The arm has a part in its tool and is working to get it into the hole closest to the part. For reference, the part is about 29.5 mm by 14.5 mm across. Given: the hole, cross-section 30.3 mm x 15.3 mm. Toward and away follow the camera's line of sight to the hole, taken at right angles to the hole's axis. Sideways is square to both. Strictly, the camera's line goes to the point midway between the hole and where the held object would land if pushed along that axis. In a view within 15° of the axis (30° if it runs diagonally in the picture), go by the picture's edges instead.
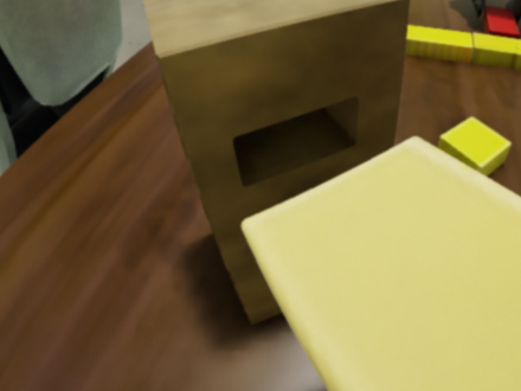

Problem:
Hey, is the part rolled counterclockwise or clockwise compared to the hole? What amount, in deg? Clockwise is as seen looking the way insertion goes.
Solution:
counterclockwise, 5 degrees
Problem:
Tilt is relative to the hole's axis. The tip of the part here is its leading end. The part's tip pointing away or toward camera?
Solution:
away
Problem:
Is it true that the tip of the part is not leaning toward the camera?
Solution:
Yes
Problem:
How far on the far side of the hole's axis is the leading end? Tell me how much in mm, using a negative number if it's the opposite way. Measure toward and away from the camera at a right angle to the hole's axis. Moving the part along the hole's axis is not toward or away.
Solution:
-12.0
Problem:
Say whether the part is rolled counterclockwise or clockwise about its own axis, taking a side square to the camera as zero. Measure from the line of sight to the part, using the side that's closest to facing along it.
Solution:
clockwise
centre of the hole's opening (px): (301, 142)
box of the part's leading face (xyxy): [236, 131, 419, 281]
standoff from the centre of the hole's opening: 27.8 mm
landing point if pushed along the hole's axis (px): (271, 114)
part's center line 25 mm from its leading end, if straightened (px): (445, 342)
